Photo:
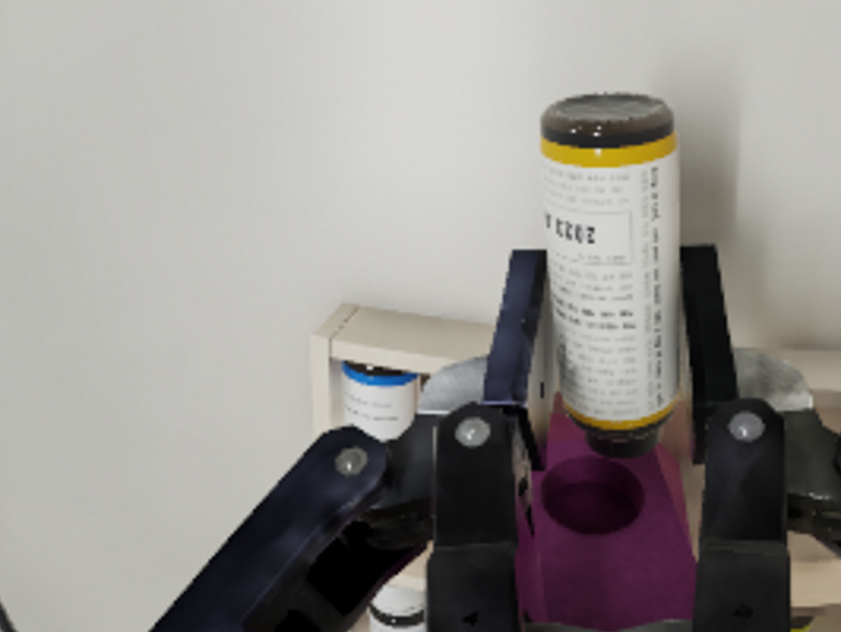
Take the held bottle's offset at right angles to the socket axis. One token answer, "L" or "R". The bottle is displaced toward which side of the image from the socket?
R
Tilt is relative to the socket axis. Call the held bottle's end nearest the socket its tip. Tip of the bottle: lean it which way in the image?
Left
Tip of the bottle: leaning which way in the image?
Right
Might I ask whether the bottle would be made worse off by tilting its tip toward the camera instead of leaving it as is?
Yes
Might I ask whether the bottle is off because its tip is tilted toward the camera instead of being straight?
Yes
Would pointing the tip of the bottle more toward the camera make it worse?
Yes
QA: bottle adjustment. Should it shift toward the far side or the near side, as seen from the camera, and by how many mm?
Far side, 5.1 mm
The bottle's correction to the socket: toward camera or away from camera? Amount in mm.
Away from camera, 5.1 mm.
